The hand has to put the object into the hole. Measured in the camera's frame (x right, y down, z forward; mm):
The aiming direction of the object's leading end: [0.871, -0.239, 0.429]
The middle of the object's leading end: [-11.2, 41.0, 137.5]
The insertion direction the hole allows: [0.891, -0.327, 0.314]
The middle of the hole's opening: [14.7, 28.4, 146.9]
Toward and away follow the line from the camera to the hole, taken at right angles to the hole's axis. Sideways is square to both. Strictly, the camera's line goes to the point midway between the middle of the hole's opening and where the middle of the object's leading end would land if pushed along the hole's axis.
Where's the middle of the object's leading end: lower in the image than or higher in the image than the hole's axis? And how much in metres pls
0.003 m lower

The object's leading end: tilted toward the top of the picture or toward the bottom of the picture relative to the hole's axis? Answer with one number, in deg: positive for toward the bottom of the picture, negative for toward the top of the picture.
3

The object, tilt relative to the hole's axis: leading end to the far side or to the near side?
far side
